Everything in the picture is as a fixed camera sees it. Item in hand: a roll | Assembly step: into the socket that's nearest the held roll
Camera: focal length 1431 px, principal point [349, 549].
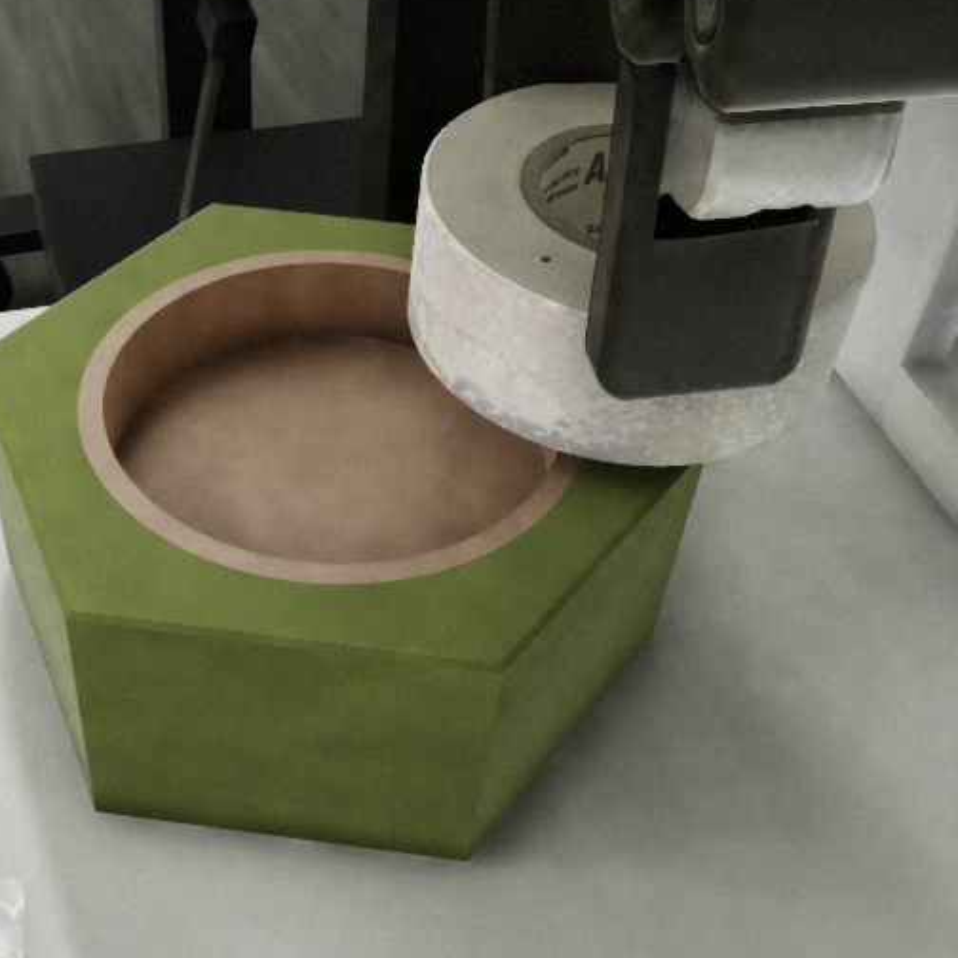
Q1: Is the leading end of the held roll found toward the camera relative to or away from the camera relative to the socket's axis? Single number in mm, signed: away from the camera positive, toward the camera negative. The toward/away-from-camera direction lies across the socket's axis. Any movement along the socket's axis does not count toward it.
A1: +17

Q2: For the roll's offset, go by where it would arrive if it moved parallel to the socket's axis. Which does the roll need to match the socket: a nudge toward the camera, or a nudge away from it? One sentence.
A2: It needs a nudge toward the camera.

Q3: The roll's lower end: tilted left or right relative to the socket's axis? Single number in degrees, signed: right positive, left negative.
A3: -1

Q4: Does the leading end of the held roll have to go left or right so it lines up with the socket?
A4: Left

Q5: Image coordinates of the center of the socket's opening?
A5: [333, 396]

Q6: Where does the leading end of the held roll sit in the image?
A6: [616, 325]

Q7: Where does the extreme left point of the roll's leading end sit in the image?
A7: [408, 296]

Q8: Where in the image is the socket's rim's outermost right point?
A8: [562, 425]

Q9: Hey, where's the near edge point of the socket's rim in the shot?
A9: [294, 560]

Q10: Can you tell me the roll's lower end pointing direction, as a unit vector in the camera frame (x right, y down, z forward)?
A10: [-0.06, 0.69, 0.72]

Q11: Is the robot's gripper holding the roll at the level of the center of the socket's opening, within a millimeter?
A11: No

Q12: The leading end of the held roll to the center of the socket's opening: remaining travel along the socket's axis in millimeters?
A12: 3 mm

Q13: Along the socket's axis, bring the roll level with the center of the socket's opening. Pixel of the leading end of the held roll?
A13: [612, 346]
